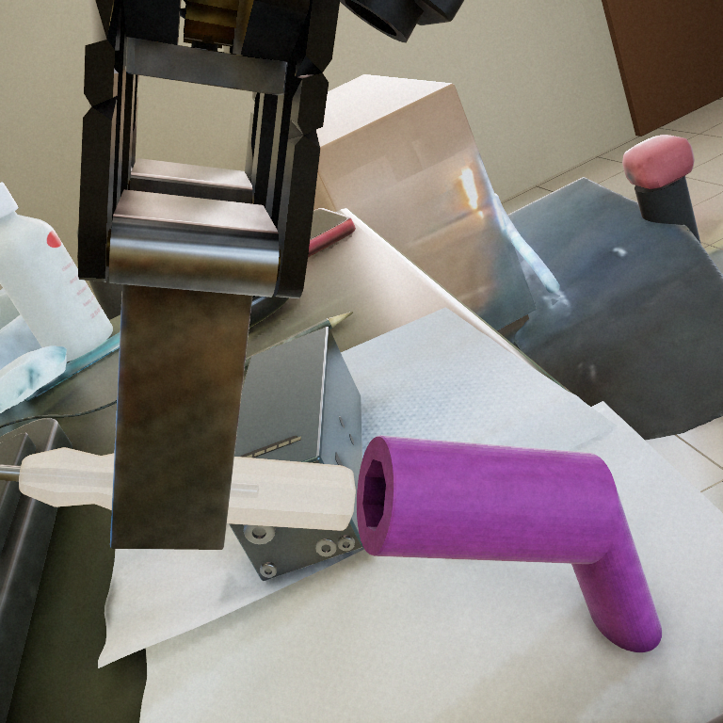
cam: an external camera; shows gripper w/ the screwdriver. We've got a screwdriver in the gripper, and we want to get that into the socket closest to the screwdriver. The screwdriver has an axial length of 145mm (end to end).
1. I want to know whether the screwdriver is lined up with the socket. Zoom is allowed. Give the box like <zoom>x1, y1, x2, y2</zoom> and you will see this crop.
<zoom>260, 380, 470, 590</zoom>
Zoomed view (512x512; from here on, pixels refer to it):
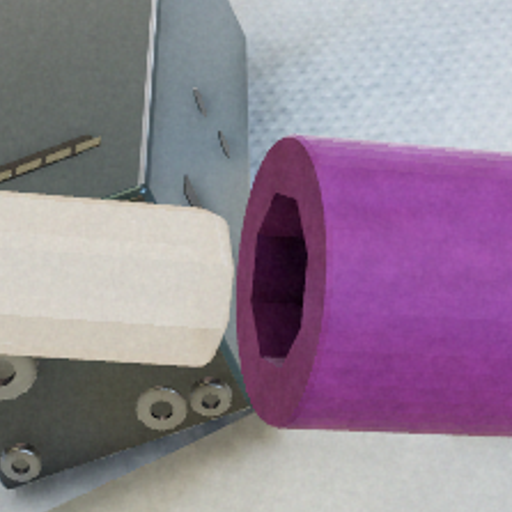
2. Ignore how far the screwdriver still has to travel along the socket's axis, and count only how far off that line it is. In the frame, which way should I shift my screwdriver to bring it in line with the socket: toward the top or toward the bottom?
top
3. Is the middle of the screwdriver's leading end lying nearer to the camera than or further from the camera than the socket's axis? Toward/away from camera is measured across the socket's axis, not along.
Nearer
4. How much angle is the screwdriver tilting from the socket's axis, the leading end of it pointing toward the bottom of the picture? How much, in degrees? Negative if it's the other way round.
0.9
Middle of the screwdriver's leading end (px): (216, 287)
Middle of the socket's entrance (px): (278, 279)
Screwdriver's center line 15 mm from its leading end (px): (67, 276)
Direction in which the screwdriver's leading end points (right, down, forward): [0.96, 0.12, 0.26]
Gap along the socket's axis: 7 mm
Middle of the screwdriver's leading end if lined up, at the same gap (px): (208, 274)
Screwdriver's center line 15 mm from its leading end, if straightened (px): (67, 278)
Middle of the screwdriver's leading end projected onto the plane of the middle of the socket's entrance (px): (287, 291)
